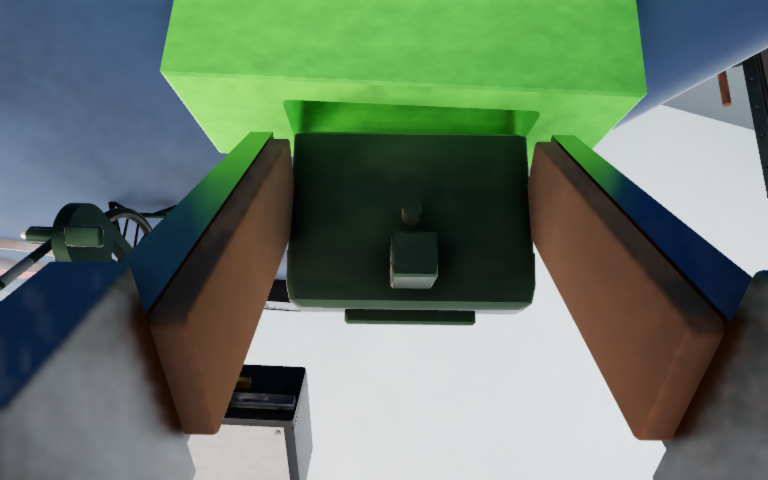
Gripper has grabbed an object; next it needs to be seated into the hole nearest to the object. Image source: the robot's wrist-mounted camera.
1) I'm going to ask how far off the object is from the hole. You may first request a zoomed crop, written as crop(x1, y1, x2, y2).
crop(210, 0, 650, 440)
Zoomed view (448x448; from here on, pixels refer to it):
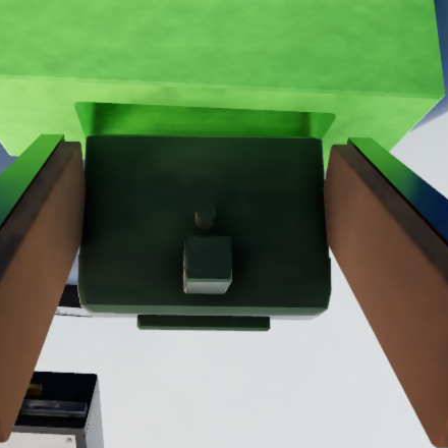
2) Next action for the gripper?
It's lined up and straight, so push it straight in.
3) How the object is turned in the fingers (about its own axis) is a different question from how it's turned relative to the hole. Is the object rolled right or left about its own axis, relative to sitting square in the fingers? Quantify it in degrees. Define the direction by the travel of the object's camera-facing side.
0 deg
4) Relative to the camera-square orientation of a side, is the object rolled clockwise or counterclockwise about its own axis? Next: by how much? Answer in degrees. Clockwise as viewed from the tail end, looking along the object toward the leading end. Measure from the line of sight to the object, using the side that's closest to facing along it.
3 deg clockwise
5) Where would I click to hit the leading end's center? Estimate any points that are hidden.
(202, 151)
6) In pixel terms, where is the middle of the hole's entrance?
(202, 132)
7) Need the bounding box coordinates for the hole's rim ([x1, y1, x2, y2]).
[72, 101, 338, 158]
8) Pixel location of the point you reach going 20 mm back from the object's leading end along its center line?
(202, 252)
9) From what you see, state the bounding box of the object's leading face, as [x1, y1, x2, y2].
[84, 132, 323, 168]
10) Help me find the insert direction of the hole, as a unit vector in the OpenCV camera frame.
[0.04, -0.96, 0.27]
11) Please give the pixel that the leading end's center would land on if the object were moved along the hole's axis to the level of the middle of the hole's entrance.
(202, 132)
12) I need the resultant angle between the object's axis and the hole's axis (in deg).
2
